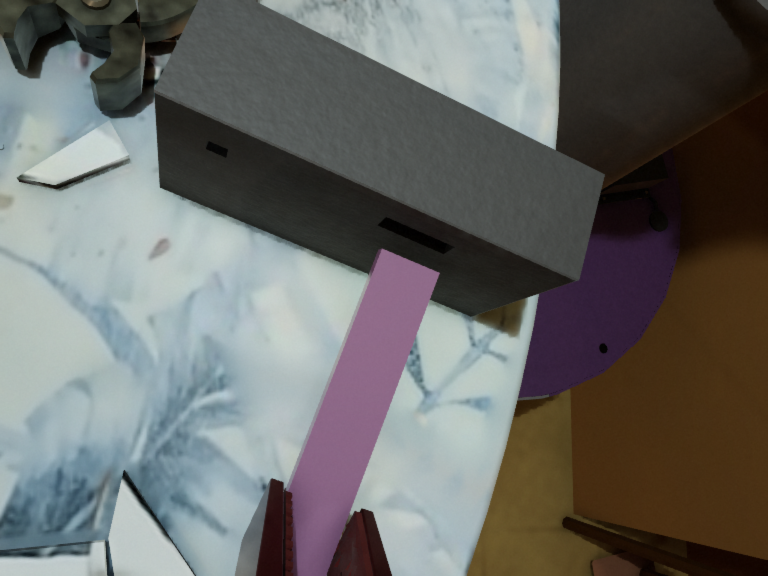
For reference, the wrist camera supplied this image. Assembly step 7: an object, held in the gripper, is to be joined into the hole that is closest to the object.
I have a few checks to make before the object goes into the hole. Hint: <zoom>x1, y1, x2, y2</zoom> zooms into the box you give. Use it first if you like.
<zoom>260, 140, 580, 460</zoom>
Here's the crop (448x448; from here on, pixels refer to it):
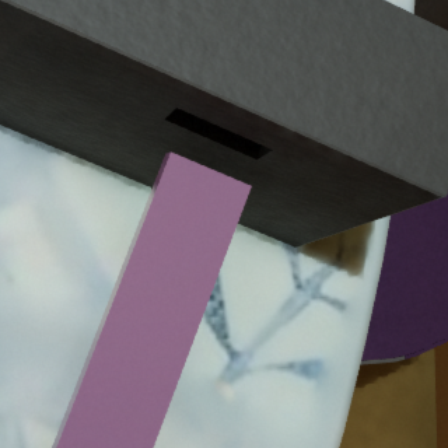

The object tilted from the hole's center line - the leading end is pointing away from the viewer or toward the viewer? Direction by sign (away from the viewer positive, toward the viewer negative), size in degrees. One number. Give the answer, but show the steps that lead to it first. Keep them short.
If it were straight, the object would be seen about 71° from end-on
It's seen about 81° from end-on
Its tail end leans 81 - 71 = 10° away from the viewer, so its leading end points toward the viewer
So: -10

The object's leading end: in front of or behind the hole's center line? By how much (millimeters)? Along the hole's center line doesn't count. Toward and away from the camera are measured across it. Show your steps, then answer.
Leading end at [208, 169], hole at [218, 134]
Gap along the axis ≈ 8.7 mm
Pushed straight in, it lands at [220, 134]
Its miss has a component of 0.5 px toward the viewer
Scale that way ≈ 1.67 px/mm
Offset = 0.5 / 1.67 = 0.3 mm
So: In front, 0.3 mm

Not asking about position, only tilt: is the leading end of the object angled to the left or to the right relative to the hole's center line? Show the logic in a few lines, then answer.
Leading end at [208, 169]
50 mm back along its center line: [126, 385]
If it were straight, that would be at [136, 389]
The difference has a component of 11.0 px to the left
At about 4.78 px/mm, that's 11.0 / 4.78 = 2.3 mm
Its tail end leans asin(2.3 / 50) = 3° that way, so its leading end points to the right
So: Right
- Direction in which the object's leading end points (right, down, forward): [0.36, -0.93, 0.10]
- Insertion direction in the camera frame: [0.31, -0.91, 0.28]
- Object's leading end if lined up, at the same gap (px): [206, 169]
